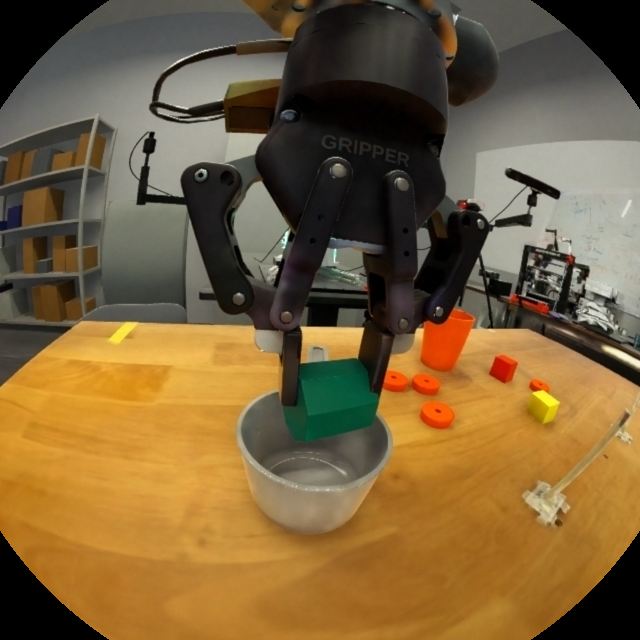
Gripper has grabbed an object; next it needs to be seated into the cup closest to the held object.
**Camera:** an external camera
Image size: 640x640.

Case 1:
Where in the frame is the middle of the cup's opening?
(315, 427)
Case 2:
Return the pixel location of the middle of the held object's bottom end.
(322, 426)
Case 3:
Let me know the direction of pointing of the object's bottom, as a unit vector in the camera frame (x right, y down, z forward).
[-0.12, 0.95, 0.31]
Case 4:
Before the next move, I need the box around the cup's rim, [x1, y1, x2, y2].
[241, 388, 387, 485]
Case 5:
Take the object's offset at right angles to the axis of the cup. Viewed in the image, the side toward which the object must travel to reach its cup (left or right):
Left
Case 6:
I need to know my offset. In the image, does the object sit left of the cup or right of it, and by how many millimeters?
Right of it, 3.3 mm
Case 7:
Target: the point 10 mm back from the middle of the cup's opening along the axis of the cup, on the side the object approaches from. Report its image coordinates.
(318, 413)
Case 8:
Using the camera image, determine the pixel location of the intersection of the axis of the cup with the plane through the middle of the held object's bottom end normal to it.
(316, 425)
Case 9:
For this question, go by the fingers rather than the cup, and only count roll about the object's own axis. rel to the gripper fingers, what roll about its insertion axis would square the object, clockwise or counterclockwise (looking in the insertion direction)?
clockwise
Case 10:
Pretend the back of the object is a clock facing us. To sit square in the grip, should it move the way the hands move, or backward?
It should move the way the hands move, 13°.
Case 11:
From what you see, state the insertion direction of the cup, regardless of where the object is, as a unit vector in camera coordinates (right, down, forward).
[-0.12, 0.95, 0.30]
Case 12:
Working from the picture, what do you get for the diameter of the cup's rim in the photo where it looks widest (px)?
147
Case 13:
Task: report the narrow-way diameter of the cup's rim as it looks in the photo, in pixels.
96
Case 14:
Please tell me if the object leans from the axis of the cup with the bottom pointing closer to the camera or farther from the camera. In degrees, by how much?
0°
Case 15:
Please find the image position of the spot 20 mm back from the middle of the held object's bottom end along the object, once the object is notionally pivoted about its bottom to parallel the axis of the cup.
(327, 396)
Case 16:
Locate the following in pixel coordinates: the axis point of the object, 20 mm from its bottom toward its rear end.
(326, 397)
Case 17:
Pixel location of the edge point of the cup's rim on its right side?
(387, 435)
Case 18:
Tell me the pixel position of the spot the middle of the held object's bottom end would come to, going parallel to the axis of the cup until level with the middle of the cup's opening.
(321, 427)
